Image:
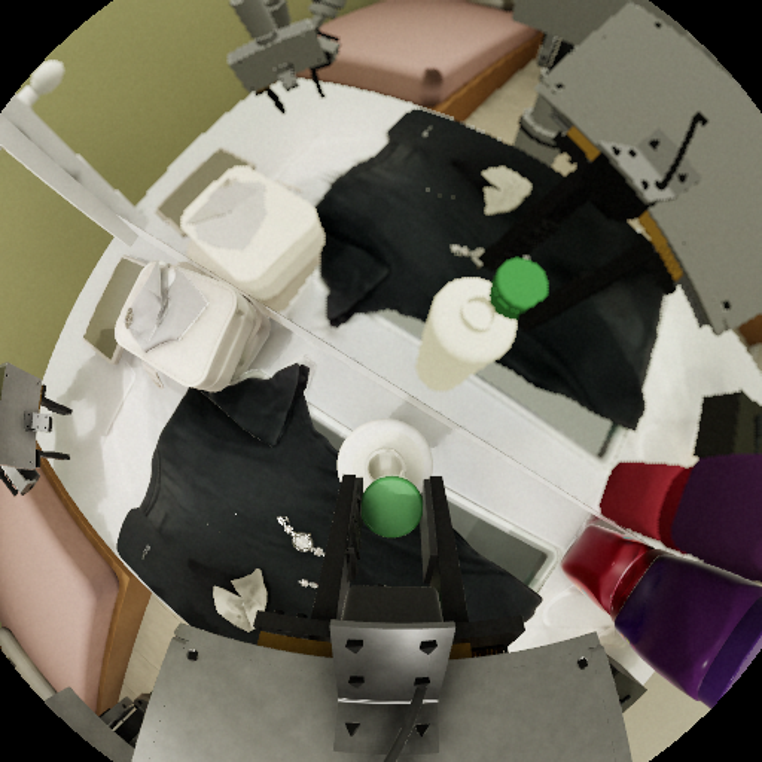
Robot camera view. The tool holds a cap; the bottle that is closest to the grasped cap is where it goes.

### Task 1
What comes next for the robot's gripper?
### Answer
Swing the cap's tail end 6 deg toward the bottom of the picture, pivoting on its leading end. Move the cap 4 mm to the left and 16 mm toward the top of the picture. Then slide it straight on.
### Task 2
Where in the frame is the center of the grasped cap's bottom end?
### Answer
[391, 501]
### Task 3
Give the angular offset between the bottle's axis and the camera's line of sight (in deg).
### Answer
8
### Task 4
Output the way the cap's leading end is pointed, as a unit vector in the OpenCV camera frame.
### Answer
[0.03, 0.25, 0.97]
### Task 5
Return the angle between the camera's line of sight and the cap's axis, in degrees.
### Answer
7
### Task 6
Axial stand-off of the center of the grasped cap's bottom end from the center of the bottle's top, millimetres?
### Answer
Hard to tell when looking along the axis: roughly 14 to 36 mm. A look from the side would settle it.
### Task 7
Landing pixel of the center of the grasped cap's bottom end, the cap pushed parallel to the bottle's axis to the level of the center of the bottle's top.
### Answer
[391, 494]
